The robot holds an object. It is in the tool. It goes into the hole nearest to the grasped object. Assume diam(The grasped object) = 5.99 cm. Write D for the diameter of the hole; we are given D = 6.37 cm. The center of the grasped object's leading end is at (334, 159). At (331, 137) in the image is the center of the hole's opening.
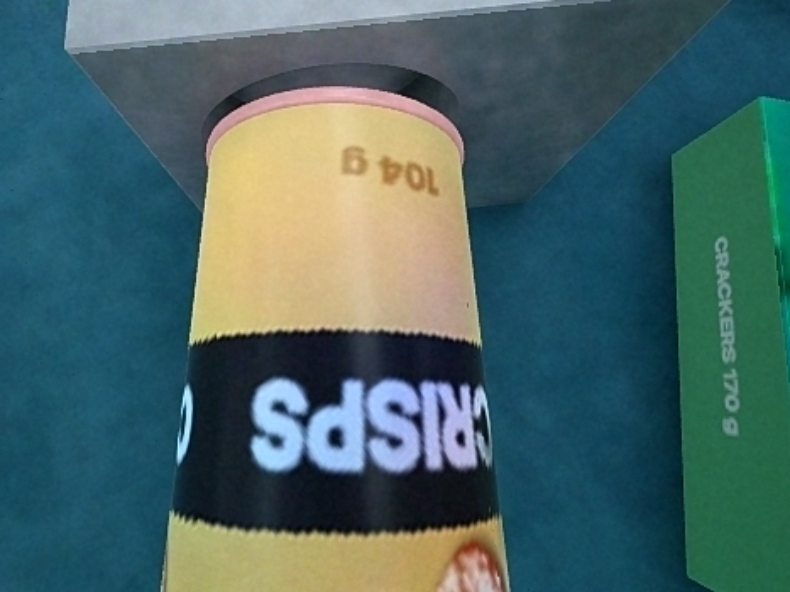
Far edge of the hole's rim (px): (336, 182)
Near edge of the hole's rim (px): (323, 64)
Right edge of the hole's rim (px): (458, 123)
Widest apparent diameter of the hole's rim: 261 px
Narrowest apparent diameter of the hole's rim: 119 px
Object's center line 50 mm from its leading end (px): (334, 380)
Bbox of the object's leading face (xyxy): [207, 84, 462, 206]
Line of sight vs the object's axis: 62.2°
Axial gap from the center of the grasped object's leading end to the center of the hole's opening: 7.2 mm
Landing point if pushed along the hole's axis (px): (331, 132)
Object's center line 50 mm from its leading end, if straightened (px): (358, 380)
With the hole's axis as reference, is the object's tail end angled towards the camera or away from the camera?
Towards
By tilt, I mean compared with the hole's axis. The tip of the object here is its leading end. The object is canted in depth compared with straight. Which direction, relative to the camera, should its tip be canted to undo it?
Toward the camera
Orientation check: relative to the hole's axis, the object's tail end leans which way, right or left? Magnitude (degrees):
Left, 5.5°
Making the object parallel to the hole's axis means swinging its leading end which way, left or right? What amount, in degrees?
Left, 5.5°
